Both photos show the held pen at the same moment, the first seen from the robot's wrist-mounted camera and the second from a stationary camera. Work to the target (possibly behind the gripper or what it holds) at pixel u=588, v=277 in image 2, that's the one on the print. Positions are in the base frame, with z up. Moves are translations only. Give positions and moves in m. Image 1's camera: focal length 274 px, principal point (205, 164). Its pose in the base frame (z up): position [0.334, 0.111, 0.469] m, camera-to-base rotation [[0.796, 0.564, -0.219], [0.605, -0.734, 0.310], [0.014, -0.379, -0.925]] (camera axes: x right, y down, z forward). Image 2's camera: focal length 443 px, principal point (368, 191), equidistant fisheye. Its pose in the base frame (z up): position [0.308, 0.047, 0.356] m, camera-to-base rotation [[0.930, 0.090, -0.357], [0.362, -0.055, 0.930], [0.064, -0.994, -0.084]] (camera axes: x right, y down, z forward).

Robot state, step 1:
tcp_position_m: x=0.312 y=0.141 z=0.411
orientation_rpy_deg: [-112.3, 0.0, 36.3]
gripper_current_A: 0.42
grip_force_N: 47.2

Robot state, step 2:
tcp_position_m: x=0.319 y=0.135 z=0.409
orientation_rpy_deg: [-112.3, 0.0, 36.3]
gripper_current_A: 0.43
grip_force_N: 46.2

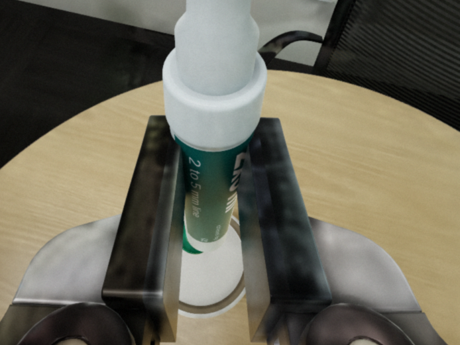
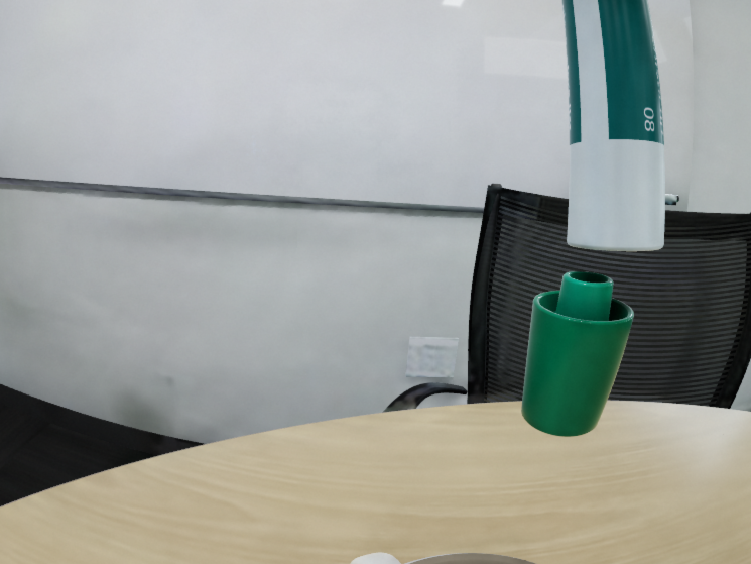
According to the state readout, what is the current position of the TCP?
x=0.319 y=0.135 z=0.409

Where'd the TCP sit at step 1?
x=0.312 y=0.141 z=0.411

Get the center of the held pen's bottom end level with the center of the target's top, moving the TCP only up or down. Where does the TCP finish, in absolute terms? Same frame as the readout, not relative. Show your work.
Now at x=0.319 y=0.135 z=0.409
Move by x=0.000 y=0.000 z=-0.005
x: 0.319 + 0.000 = 0.319
y: 0.135 + 0.000 = 0.135
z: 0.409 - 0.005 = 0.404
=> x=0.319 y=0.135 z=0.404
